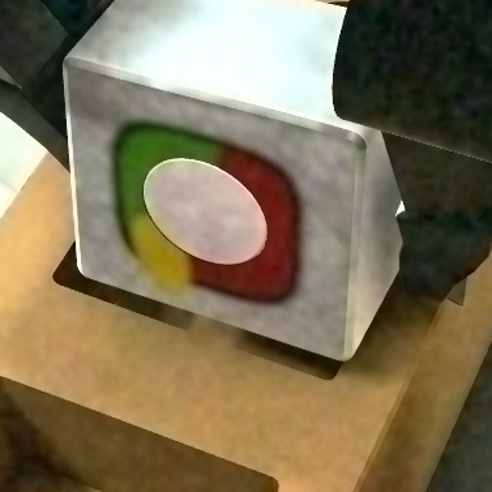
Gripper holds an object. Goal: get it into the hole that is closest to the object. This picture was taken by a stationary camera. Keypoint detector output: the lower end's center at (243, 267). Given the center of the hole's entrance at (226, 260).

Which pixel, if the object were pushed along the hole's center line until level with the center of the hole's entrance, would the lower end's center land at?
(245, 280)
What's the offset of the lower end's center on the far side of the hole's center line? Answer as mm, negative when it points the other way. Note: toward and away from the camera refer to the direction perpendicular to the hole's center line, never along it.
-3.5
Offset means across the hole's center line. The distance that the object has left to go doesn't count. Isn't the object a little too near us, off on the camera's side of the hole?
Yes
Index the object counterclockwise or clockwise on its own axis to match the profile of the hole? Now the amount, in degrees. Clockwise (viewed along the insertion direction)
1 deg clockwise
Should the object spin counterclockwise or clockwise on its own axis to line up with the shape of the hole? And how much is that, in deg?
1 deg clockwise
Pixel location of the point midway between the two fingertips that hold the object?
(282, 207)
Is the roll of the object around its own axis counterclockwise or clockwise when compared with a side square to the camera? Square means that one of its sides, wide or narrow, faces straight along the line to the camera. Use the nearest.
clockwise
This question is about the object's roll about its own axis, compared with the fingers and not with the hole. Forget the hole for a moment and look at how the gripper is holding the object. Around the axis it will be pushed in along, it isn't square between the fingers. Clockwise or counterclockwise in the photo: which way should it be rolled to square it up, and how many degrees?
clockwise, 4 degrees
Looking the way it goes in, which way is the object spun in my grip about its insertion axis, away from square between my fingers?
Counterclockwise
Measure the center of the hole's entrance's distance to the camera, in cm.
21.0 cm
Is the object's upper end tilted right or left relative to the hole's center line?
right
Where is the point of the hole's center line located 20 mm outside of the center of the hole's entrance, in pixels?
(216, 161)
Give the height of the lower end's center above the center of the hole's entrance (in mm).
2.8
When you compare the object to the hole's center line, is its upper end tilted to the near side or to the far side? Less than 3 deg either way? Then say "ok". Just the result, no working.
far side
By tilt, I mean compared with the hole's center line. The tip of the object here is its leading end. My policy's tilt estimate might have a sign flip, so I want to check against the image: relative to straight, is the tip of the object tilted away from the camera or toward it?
The tip is tilted toward the camera.
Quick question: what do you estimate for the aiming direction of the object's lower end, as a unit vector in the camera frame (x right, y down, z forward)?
[-0.02, 0.72, 0.69]
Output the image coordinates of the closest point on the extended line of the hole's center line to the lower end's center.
(225, 247)
